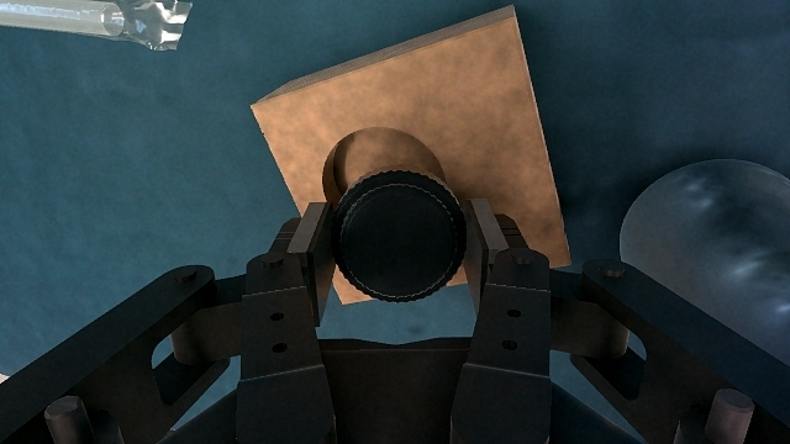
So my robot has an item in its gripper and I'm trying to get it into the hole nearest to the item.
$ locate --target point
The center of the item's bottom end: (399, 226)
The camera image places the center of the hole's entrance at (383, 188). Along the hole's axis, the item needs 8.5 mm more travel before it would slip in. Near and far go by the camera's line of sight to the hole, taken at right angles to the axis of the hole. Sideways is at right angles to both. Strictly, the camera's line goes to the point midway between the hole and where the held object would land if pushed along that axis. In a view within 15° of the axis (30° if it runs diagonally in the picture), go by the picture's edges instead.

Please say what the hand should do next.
Swing the item's rear end 4° to the left and 18° further from the camera, pivoting on its leading end. Shift the item 10.0 mm to the left and 6.0 mm nearer to the camera. Then slide it straight in.
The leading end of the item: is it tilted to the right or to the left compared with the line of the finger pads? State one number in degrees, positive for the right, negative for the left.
0
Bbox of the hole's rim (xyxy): [322, 126, 446, 243]
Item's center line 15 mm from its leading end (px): (399, 239)
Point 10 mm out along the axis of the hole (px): (376, 201)
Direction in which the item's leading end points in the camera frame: [0.01, -0.24, 0.97]
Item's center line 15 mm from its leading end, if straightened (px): (389, 250)
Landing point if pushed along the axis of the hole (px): (403, 215)
